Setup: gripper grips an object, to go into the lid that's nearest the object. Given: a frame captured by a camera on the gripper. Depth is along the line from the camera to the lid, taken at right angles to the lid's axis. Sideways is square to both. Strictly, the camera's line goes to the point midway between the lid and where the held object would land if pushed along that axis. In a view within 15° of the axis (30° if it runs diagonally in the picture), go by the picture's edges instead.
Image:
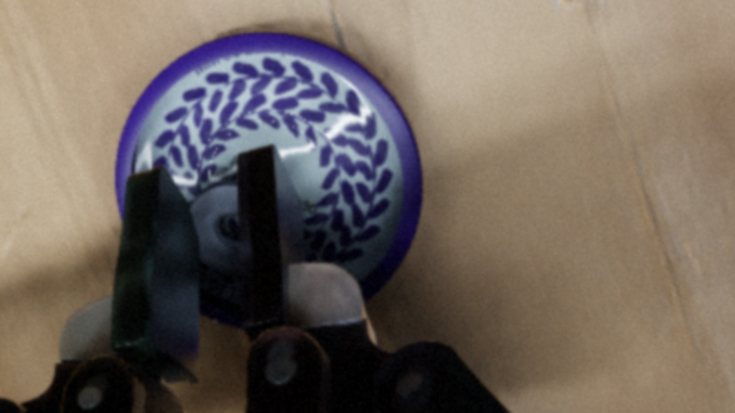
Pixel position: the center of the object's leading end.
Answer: [235, 226]
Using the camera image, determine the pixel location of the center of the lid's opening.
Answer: [262, 191]
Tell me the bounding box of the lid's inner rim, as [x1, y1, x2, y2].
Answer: [131, 52, 403, 317]
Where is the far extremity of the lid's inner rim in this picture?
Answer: [203, 300]
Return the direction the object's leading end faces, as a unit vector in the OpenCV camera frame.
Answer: [0.20, -0.33, 0.92]
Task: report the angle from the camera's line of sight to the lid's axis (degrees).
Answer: 17°
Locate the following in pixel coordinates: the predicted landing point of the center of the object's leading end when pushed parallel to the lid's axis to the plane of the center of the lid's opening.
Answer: [238, 220]
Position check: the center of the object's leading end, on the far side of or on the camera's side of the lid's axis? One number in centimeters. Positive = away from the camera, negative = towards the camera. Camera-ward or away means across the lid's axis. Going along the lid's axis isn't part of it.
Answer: 0.83
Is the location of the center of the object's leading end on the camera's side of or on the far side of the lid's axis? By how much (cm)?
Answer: far side, 0.83 cm
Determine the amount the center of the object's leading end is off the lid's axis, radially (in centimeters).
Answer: 0.84 cm
